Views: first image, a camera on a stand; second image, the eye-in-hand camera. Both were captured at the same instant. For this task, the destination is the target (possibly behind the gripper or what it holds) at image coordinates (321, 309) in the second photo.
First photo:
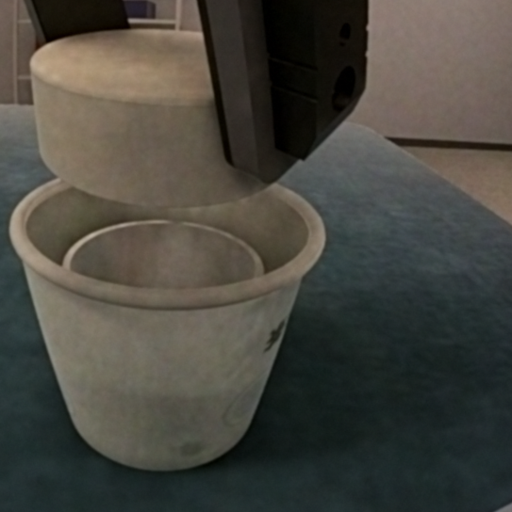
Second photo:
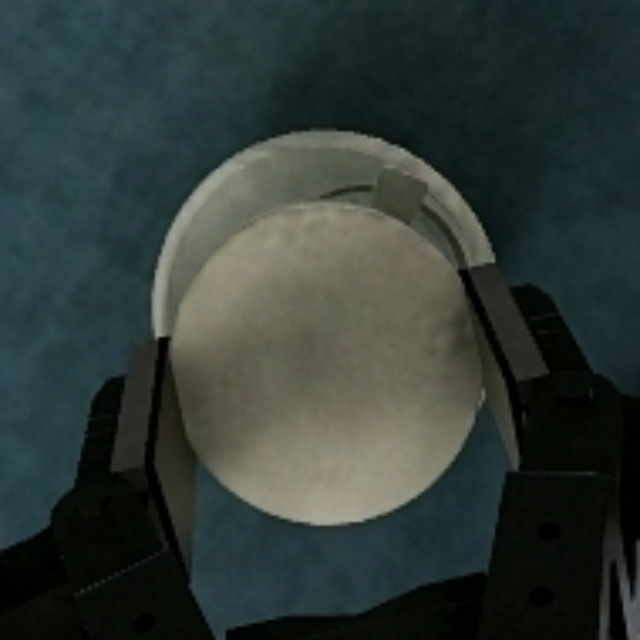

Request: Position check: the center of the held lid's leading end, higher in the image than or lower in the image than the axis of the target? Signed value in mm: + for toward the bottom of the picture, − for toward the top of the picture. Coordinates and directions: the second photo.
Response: 3
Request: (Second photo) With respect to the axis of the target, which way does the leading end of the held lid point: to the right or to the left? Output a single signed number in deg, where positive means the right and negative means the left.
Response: -10
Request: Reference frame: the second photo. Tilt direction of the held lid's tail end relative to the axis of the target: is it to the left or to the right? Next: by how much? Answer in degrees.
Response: Right, 10°
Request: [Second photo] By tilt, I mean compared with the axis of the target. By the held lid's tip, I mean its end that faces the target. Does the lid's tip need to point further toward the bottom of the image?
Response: Yes
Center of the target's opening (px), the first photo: [167, 207]
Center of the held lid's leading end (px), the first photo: [165, 139]
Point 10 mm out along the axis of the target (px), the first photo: [169, 167]
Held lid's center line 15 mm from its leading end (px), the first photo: [168, 72]
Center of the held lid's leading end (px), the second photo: [325, 338]
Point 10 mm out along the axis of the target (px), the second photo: [313, 316]
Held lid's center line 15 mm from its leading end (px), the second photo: [326, 358]
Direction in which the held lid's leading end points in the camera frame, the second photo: [0.01, 0.05, 1.00]
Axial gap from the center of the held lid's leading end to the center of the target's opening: 18 mm
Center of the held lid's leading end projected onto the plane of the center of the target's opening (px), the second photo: [338, 325]
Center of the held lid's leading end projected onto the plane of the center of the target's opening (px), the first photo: [163, 215]
